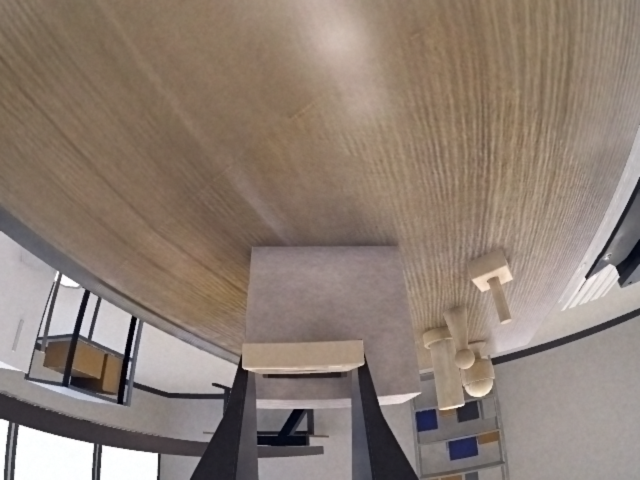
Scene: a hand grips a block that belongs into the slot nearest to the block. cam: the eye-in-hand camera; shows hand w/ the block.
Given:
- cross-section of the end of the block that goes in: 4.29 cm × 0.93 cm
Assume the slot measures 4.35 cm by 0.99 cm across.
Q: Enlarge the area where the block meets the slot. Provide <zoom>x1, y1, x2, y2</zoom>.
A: <zoom>240, 290, 390, 440</zoom>
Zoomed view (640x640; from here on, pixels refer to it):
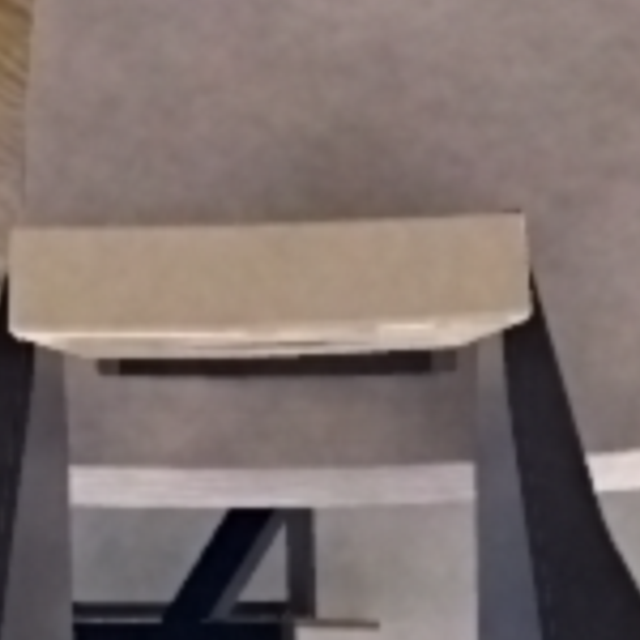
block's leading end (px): (272, 315)
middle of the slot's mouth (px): (276, 338)
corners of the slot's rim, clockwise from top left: (97, 298), (453, 295), (458, 372), (95, 376)
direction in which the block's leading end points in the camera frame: [-0.05, 0.43, 0.90]
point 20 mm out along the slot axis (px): (276, 296)
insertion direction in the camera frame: [-0.04, 0.58, 0.81]
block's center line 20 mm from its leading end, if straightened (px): (271, 266)
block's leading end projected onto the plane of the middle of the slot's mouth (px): (272, 342)
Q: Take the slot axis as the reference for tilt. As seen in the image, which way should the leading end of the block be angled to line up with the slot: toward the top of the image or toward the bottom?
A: bottom
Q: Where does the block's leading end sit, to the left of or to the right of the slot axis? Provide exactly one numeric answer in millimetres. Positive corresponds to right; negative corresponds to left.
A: -1
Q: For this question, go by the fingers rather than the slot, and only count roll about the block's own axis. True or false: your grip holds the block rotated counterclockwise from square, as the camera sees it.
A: True
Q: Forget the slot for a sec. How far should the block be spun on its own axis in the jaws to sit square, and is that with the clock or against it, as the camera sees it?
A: 2 degrees with the clock
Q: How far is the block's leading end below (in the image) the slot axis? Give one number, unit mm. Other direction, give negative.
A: +1
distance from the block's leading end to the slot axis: 1 mm
